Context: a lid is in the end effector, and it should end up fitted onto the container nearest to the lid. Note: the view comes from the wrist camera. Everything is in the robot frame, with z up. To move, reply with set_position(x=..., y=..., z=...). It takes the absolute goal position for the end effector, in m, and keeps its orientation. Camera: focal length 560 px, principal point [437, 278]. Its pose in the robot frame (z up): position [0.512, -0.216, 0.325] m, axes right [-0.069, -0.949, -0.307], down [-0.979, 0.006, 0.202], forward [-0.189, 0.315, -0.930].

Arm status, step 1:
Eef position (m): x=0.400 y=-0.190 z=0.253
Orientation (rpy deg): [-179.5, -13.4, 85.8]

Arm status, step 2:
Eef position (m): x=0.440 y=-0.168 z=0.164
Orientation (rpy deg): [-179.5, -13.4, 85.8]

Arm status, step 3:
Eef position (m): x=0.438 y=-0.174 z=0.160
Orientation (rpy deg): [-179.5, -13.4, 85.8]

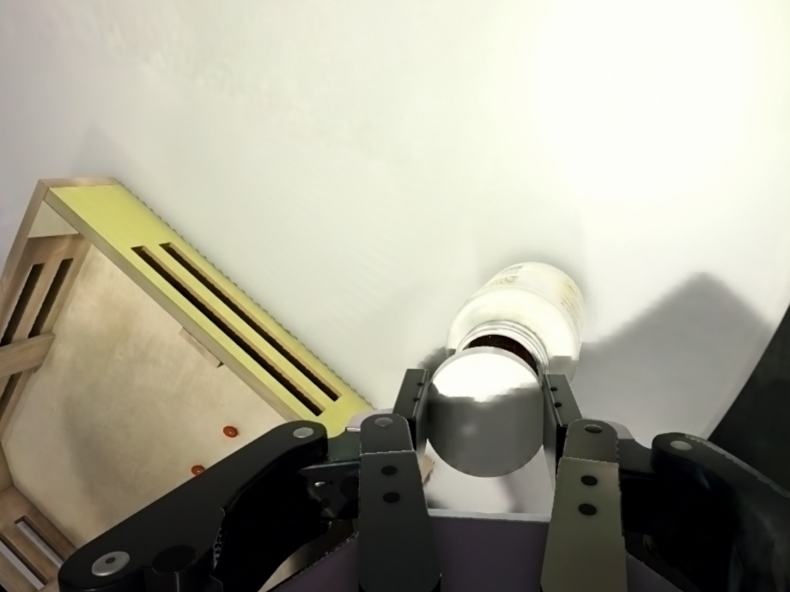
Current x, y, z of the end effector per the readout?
x=0.438 y=-0.174 z=0.160
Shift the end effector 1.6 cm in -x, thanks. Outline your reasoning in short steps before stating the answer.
Now at x=0.438 y=-0.174 z=0.160
Move by x=-0.016 y=0.000 z=0.000
x: 0.438 - 0.016 = 0.422
y: -0.174 + 0.000 = -0.174
z: 0.160 + 0.000 = 0.160
Answer: set_position(x=0.422, y=-0.174, z=0.160)
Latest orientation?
[-179.5, -13.4, 85.8]
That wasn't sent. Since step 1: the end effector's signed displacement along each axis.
x=0.038 y=0.016 z=-0.093
